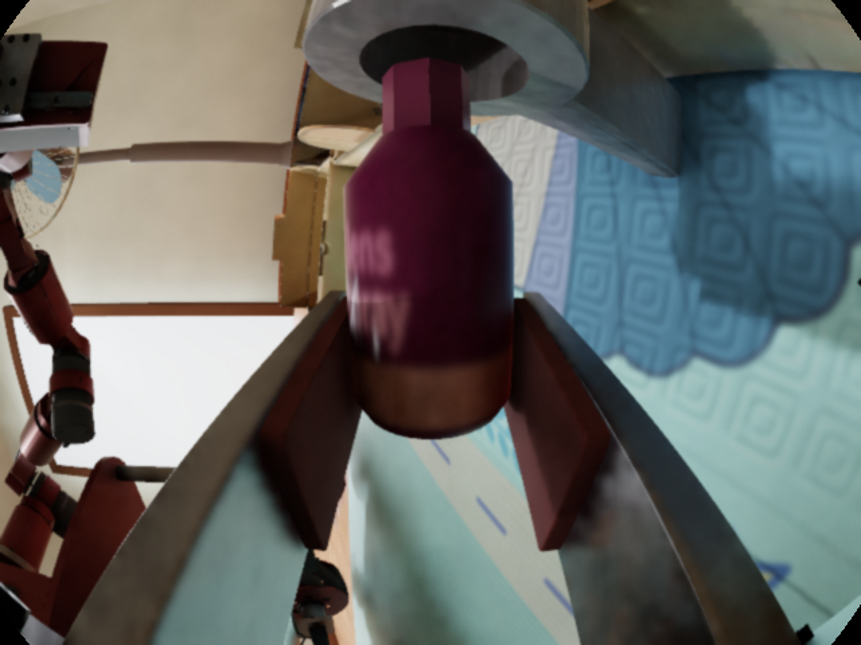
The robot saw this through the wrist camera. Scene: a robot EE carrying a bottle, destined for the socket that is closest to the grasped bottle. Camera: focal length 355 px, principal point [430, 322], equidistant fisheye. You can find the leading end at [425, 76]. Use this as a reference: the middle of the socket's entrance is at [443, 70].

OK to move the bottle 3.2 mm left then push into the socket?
Not yet. That move goes the wrong way. Swing the bottle's tail end 7.7 degrees left, pivoting on its leading end. Shift the bottle 3.2 mm right. Then slide it straight in.
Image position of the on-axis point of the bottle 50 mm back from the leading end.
[432, 337]
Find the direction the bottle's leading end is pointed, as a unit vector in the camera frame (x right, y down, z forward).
[-0.02, -0.97, -0.25]
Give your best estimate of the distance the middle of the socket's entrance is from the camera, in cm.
7.3 cm
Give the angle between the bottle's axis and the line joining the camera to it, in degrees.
64.9 degrees
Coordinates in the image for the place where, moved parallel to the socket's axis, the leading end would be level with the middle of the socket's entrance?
[427, 65]
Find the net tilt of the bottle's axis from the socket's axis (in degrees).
7.7 degrees
